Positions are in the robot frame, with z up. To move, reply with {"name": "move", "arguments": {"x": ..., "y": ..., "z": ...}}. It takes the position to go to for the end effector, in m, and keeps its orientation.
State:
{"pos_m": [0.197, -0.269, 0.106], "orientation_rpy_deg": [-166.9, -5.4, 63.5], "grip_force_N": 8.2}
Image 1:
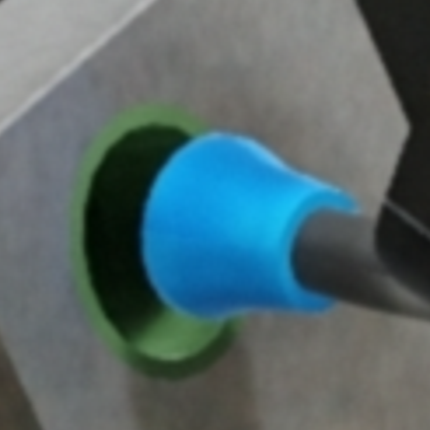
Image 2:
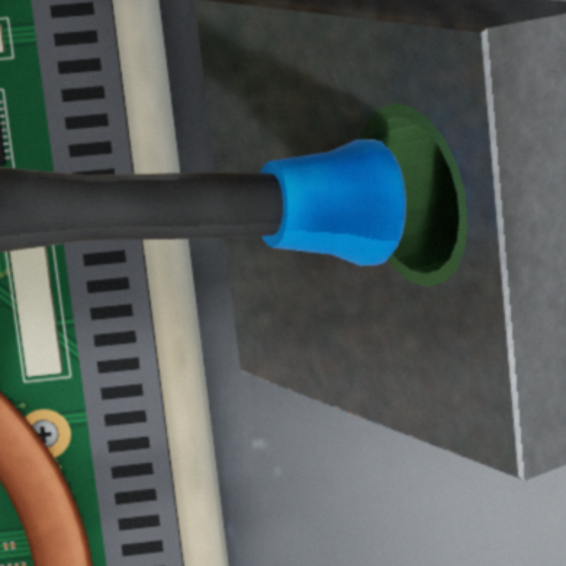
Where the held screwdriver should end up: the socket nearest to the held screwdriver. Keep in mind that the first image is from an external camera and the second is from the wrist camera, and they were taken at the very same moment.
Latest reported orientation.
[-166.9, -5.4, 63.5]
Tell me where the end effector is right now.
[0.197, -0.269, 0.106]
